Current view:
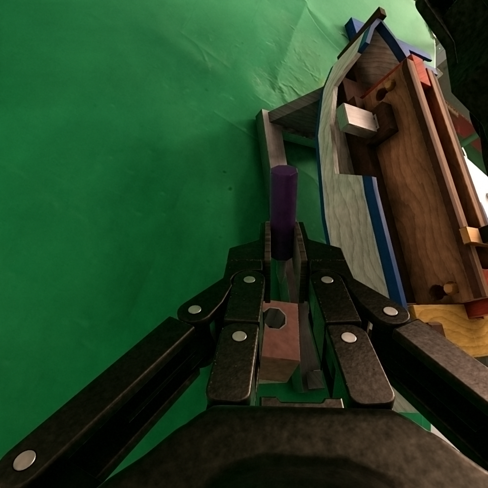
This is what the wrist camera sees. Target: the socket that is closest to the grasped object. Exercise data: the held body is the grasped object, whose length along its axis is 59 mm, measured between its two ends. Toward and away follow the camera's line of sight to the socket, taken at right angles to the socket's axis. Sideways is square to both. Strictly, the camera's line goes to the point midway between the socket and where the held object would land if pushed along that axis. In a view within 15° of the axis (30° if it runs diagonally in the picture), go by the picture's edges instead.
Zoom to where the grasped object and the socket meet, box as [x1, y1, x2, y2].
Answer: [210, 170, 380, 340]
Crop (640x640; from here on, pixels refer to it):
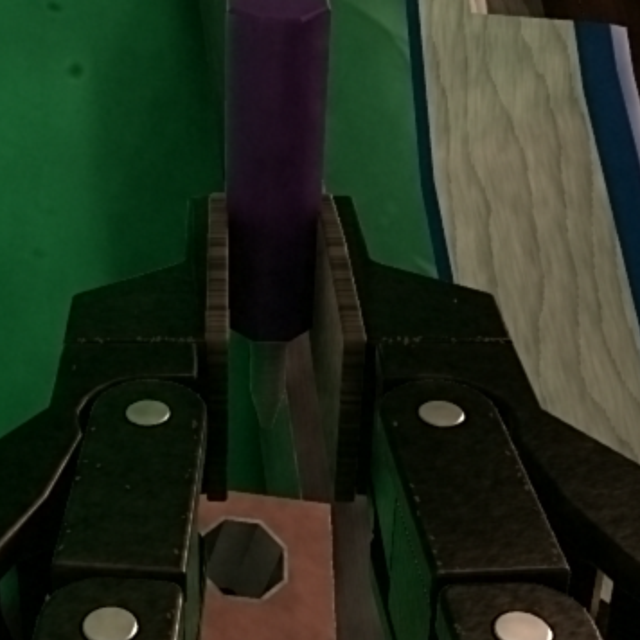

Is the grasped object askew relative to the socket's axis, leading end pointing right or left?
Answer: right

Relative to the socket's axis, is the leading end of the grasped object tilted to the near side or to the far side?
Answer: near side

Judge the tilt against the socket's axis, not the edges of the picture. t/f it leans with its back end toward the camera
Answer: false

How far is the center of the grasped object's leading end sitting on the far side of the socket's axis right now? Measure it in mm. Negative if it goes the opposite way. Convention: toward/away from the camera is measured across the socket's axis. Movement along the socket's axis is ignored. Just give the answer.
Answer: 1

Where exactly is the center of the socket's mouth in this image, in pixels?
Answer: [241, 558]

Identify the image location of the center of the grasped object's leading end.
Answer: [266, 425]

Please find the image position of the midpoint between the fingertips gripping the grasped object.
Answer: [268, 254]

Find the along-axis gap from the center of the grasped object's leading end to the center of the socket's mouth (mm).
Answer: 31

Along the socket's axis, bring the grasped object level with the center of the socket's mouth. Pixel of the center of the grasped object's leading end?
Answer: [219, 545]

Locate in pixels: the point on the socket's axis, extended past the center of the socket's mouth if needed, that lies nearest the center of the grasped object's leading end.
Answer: [291, 439]
